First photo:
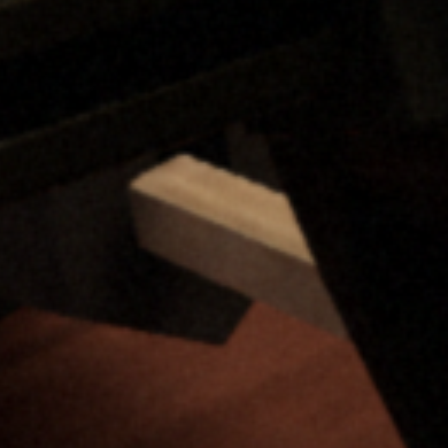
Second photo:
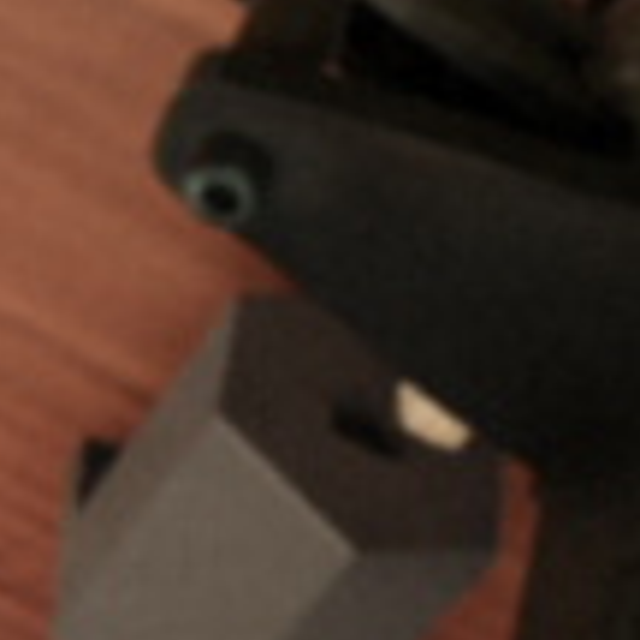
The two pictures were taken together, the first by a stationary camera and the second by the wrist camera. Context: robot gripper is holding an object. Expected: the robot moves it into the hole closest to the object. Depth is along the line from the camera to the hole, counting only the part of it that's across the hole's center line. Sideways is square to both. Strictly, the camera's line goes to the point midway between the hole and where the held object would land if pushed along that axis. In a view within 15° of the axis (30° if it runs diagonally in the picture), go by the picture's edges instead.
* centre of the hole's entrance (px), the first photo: (192, 149)
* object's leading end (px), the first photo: (157, 199)
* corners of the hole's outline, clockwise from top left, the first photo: (150, 121), (218, 90), (232, 176), (165, 207)
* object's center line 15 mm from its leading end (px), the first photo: (278, 248)
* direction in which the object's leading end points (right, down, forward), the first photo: [-0.59, -0.24, 0.77]
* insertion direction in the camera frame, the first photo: [-0.64, -0.13, 0.76]
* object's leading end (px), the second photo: (423, 421)
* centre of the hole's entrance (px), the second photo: (368, 420)
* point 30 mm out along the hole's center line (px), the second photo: (539, 213)
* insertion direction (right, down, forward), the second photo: [-0.57, 0.66, 0.50]
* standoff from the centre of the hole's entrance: 1.1 mm
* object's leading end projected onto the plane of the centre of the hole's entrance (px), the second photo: (418, 428)
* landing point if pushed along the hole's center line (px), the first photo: (149, 197)

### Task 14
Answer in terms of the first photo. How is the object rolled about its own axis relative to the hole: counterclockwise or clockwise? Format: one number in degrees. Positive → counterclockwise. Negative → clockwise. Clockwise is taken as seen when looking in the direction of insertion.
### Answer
+5

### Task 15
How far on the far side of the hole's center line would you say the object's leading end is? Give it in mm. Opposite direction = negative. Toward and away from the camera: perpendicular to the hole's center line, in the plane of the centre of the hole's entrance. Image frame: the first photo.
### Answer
-3.7

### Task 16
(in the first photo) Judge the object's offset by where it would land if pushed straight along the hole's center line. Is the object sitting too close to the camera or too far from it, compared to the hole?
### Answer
Too close

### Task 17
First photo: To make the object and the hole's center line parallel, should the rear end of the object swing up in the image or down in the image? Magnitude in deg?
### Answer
up, 7°

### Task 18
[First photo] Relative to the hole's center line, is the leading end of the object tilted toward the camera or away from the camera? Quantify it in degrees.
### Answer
away, 2°

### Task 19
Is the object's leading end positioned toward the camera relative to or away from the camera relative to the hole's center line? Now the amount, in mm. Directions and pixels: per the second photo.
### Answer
away, 4.2 mm
